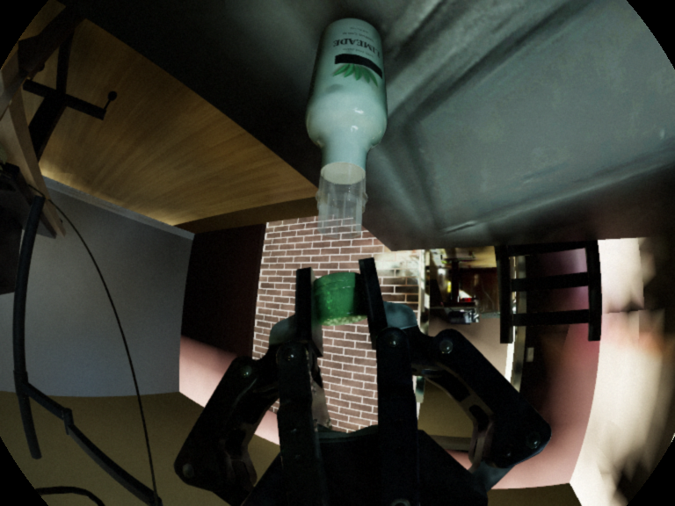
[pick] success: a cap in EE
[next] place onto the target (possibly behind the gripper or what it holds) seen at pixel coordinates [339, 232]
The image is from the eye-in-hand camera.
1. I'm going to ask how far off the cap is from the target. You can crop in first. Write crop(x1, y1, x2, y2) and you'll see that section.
crop(250, 210, 390, 350)
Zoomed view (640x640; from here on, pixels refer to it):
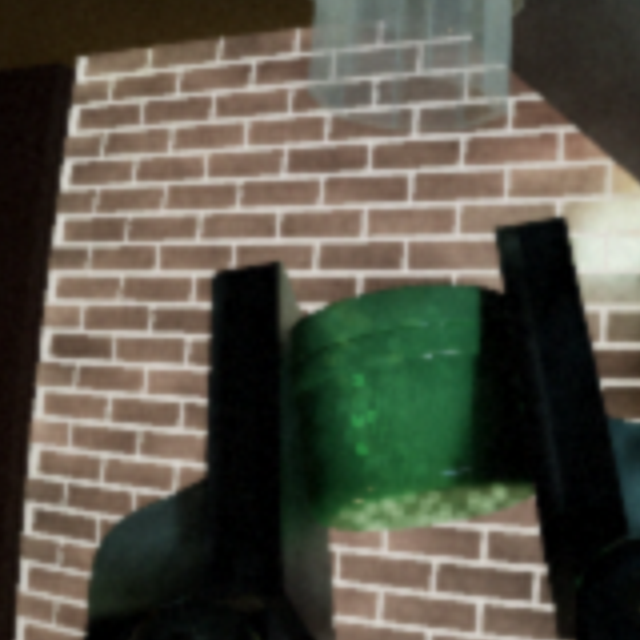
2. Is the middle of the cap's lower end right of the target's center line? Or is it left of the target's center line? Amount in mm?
0.7 mm right
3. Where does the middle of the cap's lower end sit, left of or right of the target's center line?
right
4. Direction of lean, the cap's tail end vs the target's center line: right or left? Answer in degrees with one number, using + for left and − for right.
-11
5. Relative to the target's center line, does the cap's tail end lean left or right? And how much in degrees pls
11° right
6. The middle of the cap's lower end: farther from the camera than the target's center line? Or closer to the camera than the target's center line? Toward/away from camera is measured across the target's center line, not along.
farther
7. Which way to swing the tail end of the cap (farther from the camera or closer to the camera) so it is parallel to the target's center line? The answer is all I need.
farther
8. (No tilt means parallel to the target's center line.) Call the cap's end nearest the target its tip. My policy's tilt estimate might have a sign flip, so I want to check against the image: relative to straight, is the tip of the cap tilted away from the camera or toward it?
The tip is tilted away from the camera.
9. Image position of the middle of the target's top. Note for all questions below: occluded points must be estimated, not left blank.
(408, 103)
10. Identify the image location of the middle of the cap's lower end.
(401, 326)
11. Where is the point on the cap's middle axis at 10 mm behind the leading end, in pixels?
(414, 417)
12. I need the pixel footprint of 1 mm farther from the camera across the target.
2.9
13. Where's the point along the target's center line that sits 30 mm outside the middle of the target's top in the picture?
(390, 397)
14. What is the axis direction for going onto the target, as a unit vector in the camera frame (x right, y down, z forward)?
[0.06, -0.97, 0.22]
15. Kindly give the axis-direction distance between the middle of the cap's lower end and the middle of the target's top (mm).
21.8
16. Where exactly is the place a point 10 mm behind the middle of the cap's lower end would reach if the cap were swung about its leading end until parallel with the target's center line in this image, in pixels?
(395, 420)
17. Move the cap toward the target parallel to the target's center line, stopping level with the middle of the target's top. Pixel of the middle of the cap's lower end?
(413, 126)
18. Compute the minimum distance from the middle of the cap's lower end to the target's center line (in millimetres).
8.5
